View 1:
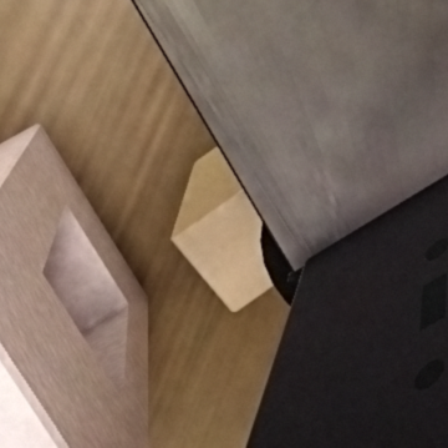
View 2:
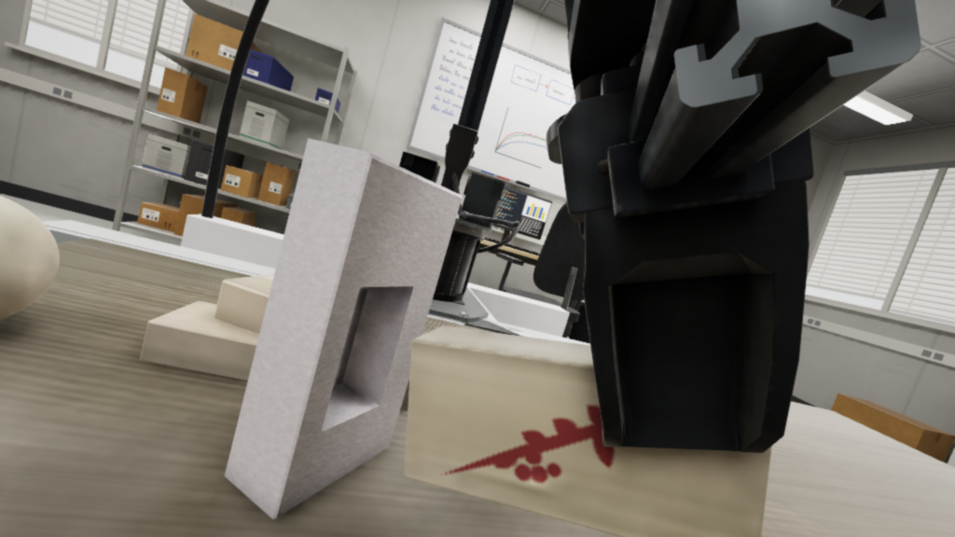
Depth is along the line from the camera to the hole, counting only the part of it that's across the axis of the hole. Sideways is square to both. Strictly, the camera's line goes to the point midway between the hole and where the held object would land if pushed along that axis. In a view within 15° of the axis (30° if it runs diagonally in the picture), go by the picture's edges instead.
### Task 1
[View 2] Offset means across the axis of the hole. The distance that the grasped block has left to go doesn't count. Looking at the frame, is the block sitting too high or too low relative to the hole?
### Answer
Too low
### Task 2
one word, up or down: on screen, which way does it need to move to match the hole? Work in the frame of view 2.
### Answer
up
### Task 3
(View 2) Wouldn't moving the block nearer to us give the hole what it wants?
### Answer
No
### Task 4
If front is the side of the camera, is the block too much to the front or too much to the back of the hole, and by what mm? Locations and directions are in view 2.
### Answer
Too much to the front, 1.5 mm.
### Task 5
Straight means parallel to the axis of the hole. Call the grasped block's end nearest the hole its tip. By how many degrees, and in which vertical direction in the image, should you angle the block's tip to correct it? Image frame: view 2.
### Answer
15° up
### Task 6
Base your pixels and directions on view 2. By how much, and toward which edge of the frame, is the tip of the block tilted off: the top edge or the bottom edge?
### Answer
15° toward the bottom edge
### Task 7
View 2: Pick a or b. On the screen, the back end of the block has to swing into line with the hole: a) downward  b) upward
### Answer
a
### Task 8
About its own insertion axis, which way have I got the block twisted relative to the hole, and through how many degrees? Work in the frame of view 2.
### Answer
Counterclockwise, through 3 degrees.
